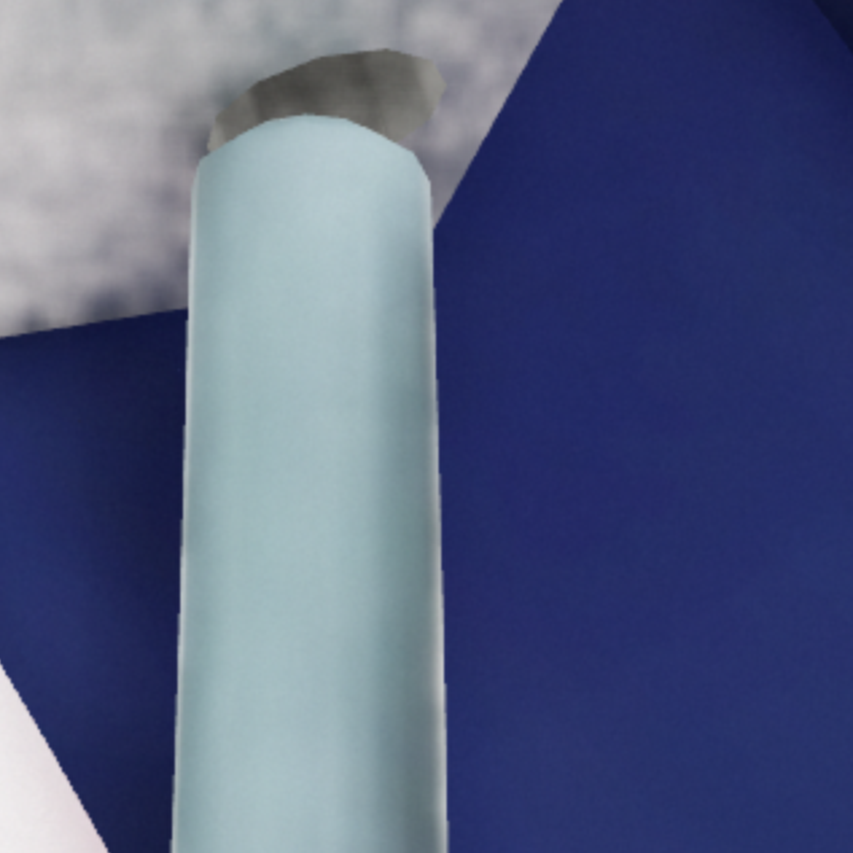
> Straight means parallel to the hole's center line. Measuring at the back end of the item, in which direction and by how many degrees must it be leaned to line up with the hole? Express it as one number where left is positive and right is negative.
-14.6°
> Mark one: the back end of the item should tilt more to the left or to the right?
right
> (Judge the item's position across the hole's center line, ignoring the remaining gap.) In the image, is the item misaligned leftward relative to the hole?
Yes
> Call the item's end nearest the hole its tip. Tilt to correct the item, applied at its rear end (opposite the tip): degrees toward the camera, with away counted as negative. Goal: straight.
-5.6°
